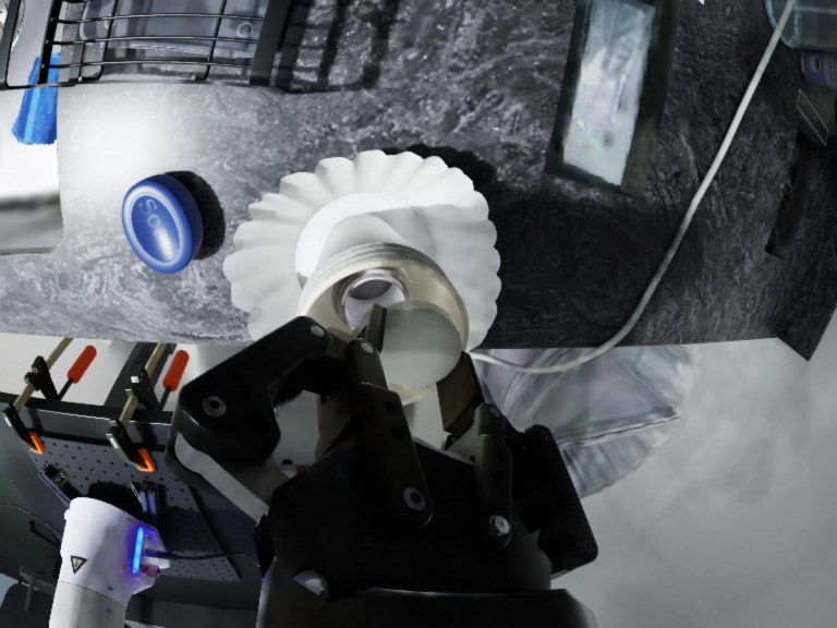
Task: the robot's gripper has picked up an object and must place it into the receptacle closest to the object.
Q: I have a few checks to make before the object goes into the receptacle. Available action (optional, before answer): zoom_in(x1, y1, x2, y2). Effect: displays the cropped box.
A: zoom_in(240, 110, 610, 480)
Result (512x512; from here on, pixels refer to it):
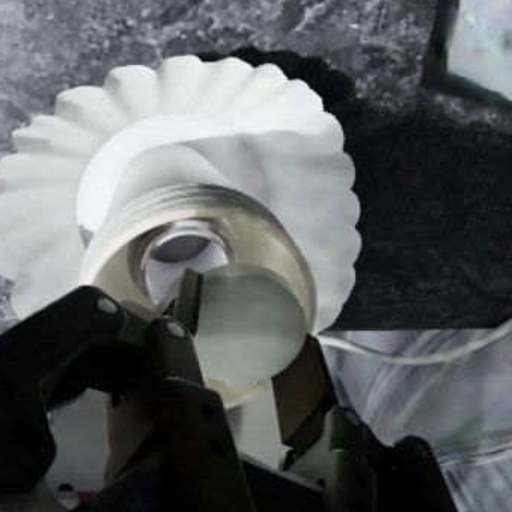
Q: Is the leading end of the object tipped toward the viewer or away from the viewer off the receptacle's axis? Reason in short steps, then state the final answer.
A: Leading end at [239, 320]
10 mm back along its center line: [240, 337]
If it were straight, that would be at [246, 337]
The difference has a component of 1.4 px toward the viewer
At about 2.47 px/mm, that's 1.4 / 2.47 = 0.6 mm
Its rear end leans asin(0.6 / 10) = 3° that way, so its leading end points away from the viewer
=> Away
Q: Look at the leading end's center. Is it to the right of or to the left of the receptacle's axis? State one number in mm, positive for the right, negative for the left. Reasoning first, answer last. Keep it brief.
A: Leading end at [239, 320], receptacle at [199, 324]
Gap along the axis ≈ 6.6 mm
Pushed straight in, it lands at [235, 309]
Its miss has a component of 38.9 px to the right
Scale that way ≈ 2.91 px/mm
Offset = 38.9 / 2.91 = 13.4 mm
=> 13.4
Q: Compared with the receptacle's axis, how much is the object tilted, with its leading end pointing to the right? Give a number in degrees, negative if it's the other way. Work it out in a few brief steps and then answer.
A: Leading end at [239, 320]
10 mm back along its center line: [240, 337]
If it were straight, that would be at [246, 337]
The difference has a component of 6.3 px to the left
At about 3.15 px/mm, that's 6.3 / 3.15 = 2.0 mm
Its rear end leans asin(2.0 / 10) = 12° that way, so its leading end points to the right
=> 12
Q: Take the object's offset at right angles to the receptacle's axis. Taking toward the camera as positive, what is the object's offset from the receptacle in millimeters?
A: 1.3 mm
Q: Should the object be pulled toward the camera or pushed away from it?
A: pushed
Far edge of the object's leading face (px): [253, 369]
